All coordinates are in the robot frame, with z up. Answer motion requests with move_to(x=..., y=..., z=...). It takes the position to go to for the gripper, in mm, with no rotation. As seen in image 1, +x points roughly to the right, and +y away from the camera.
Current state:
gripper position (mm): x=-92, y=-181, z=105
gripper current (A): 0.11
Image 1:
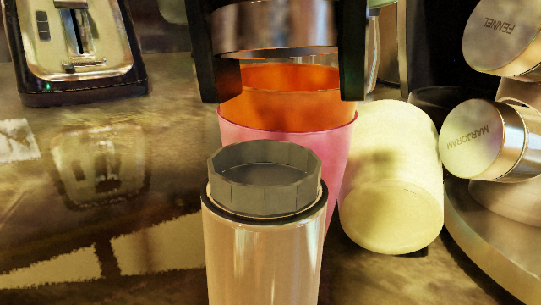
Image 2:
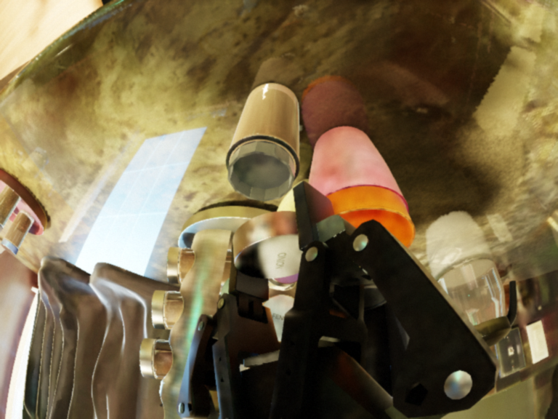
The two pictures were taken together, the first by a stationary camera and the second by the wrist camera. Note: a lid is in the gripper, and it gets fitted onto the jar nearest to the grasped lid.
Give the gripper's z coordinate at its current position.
105
